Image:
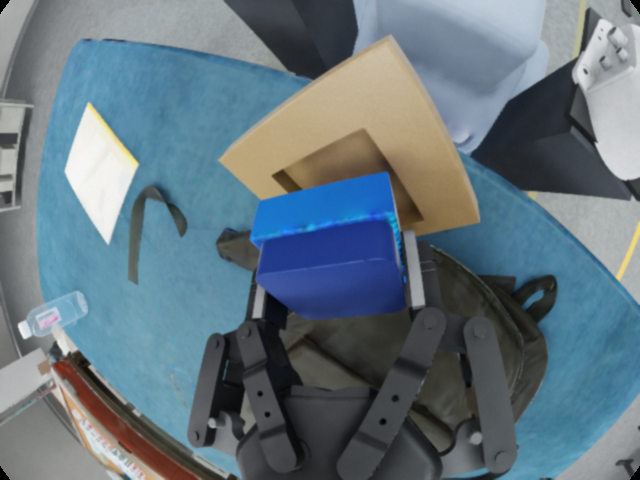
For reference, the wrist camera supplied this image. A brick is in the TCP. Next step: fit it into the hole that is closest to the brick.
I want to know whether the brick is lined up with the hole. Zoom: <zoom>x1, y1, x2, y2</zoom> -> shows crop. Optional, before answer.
<zoom>170, 50, 460, 340</zoom>
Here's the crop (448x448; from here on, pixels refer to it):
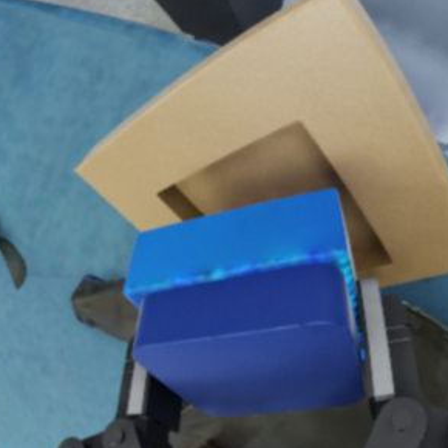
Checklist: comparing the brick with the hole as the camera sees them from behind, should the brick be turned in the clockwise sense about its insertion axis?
No
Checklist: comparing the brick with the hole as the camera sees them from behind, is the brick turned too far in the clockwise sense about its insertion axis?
Yes
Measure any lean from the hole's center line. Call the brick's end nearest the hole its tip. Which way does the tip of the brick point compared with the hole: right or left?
Left
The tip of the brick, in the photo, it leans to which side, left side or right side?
left
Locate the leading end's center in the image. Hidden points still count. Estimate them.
[261, 271]
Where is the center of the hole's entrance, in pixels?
[274, 226]
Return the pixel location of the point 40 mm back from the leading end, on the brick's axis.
[259, 379]
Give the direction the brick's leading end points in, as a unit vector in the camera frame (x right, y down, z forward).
[0.05, -0.83, 0.56]
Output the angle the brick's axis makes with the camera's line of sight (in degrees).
53 deg
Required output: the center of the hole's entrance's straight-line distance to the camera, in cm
15.9 cm
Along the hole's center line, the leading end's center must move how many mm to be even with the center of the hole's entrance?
22.4 mm
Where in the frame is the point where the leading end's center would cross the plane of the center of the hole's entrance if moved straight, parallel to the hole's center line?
[275, 226]
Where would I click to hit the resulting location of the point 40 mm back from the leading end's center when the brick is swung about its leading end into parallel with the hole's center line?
[227, 374]
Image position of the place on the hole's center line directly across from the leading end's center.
[259, 270]
